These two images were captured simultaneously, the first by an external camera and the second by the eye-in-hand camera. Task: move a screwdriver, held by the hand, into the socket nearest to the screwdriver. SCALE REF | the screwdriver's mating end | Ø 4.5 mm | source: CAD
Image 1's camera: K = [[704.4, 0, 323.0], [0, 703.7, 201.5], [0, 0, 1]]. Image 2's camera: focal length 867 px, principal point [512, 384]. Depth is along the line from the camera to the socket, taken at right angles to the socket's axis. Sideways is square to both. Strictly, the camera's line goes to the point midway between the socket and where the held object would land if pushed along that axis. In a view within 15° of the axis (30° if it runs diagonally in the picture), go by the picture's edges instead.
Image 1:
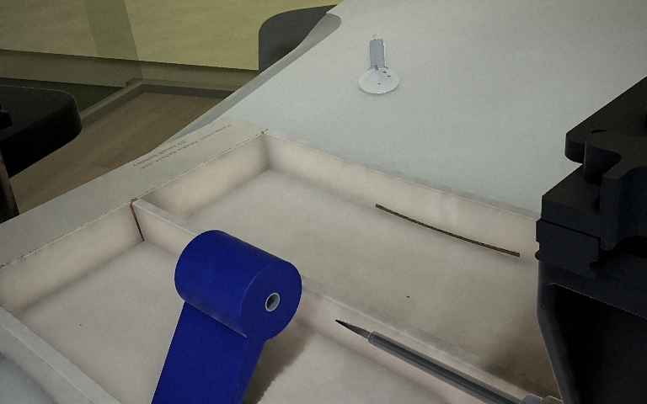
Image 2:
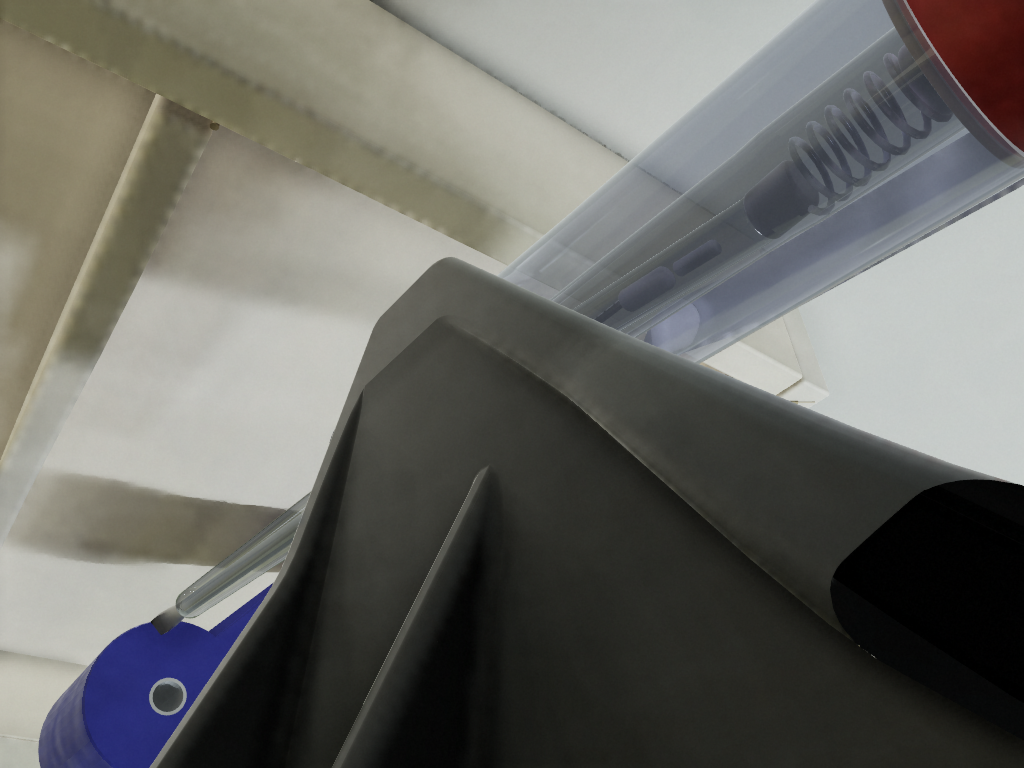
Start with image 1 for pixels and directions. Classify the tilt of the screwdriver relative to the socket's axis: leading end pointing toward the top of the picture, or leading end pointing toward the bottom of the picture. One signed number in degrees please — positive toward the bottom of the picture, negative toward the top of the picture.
1

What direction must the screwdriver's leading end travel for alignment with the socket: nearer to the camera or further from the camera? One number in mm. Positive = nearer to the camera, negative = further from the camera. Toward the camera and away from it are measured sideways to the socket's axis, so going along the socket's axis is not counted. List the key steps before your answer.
Image 1: leading end at [338, 320], socket at [272, 302]
Image 2: leading end at [157, 627], socket at [168, 696]
Let g be the gap along the axis, d the offset away from image 1's camera, and s the offset downward in image 1
s ≈ -4.4 mm
In image 1 it looks 21.2 mm out along the axis: 0.78 g + 0.63 d + 0.01 s = 21.2
In image 2 it looks -9.7 mm across the axis (down is positive): -0.98 d + 0.18 s = -9.7
Solving: g = 19.9 mm, d = 9.1 mm
=> 9.1

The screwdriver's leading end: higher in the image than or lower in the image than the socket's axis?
Higher

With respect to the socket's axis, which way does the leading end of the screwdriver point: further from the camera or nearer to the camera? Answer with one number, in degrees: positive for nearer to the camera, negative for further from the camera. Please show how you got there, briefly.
If it were straight, the screwdriver would be seen about 57° from end-on
It's seen about 52° from end-on
Its back end leans 57 - 52 = 5° nearer to the camera, so its leading end points further from the camera
=> -5

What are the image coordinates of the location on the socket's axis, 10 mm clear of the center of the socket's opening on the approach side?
[294, 313]

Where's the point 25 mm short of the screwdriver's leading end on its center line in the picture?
[398, 350]

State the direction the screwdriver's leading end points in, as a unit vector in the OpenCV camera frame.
[-0.70, -0.24, 0.68]

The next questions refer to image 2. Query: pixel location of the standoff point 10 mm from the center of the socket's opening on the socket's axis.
[186, 681]

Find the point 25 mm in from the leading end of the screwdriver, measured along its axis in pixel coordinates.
[216, 585]

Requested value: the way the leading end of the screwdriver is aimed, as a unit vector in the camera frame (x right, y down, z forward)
[-0.61, 0.43, 0.67]

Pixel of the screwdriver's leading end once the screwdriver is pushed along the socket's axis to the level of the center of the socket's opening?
[121, 662]

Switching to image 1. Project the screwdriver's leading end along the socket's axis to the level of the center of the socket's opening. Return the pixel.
[293, 297]
